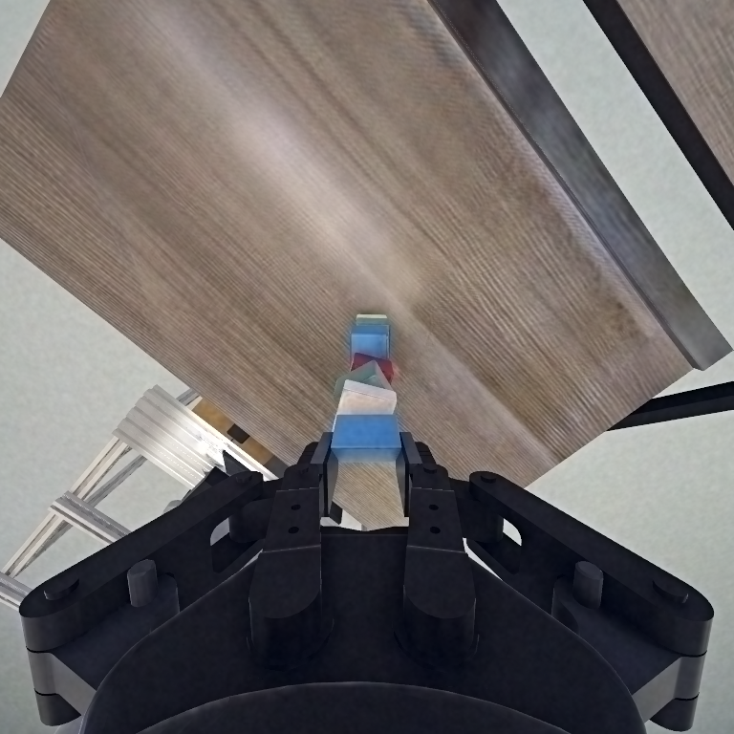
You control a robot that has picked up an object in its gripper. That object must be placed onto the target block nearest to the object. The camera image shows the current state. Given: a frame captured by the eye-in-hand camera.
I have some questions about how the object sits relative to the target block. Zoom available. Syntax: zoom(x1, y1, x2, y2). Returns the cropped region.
zoom(300, 350, 430, 480)
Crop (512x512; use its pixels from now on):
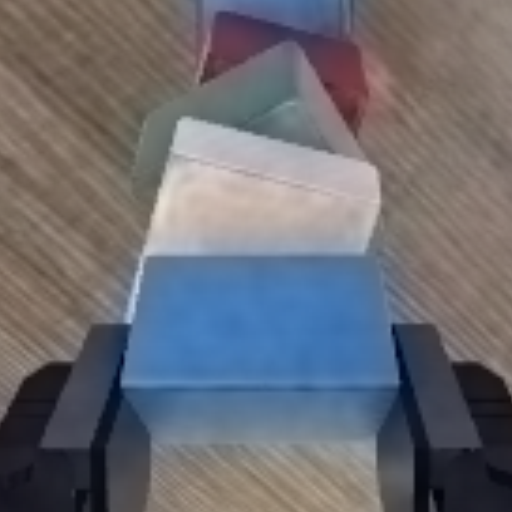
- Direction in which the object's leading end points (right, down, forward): [0.01, -0.34, 0.94]
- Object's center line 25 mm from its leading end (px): (261, 469)

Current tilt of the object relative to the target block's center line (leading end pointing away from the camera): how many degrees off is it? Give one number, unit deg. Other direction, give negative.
-1

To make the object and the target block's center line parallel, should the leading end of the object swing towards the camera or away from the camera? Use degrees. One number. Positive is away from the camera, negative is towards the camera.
1
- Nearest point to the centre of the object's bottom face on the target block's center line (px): (248, 331)

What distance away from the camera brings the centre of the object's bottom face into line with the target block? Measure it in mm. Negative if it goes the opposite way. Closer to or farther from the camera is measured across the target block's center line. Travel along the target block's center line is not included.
-2.1

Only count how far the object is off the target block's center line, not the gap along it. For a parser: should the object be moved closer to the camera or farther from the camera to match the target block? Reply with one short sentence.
It should be moved closer to the camera.
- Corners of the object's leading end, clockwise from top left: (145, 249), (379, 248), (375, 437), (154, 438)
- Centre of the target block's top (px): (250, 268)
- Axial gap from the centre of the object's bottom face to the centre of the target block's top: 17.4 mm

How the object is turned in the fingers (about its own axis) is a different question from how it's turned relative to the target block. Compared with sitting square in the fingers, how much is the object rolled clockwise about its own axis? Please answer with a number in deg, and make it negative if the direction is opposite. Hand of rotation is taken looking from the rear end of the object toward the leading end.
0
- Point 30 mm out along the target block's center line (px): (246, 385)
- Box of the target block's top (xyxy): [123, 151, 383, 378]

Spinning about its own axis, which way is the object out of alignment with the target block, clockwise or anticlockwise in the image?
It's out anticlockwise.

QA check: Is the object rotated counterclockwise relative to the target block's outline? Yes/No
Yes
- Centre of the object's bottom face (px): (263, 346)
